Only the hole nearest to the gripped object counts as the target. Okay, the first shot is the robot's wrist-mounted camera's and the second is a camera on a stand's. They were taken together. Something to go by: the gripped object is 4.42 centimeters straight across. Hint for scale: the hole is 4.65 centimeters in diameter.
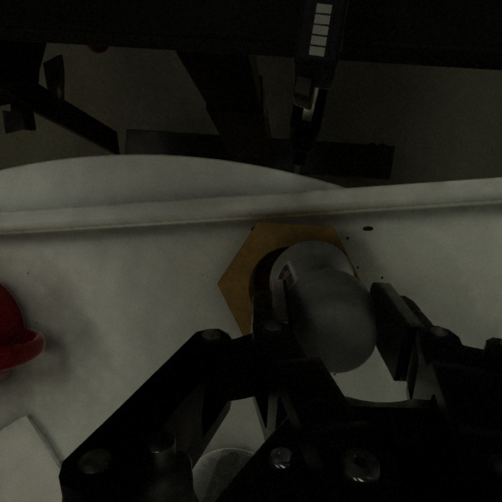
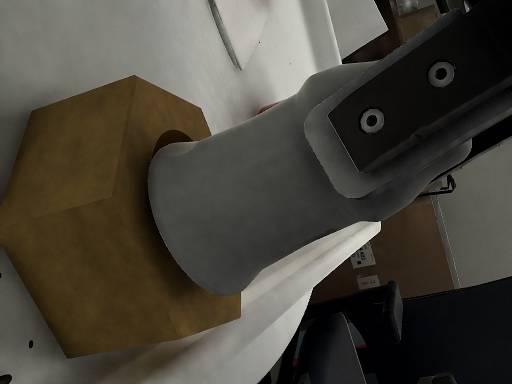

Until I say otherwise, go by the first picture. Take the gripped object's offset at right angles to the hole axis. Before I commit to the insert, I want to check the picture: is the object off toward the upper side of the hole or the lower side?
It's off toward the upper side in the picture.

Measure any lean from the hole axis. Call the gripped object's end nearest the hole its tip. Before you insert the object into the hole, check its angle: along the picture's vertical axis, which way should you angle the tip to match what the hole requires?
Down

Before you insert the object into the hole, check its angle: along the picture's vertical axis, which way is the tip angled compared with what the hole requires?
Up

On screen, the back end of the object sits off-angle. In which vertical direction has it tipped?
Down

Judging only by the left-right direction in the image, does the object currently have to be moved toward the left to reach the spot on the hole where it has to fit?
Yes

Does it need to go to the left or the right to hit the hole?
left

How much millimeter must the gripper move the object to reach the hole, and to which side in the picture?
10.7 mm to the left

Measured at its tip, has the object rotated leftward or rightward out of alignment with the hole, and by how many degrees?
Leftward, 5.4°

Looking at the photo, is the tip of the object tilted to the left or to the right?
To the left.

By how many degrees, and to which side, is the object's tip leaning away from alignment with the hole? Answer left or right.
5.4 degrees, left
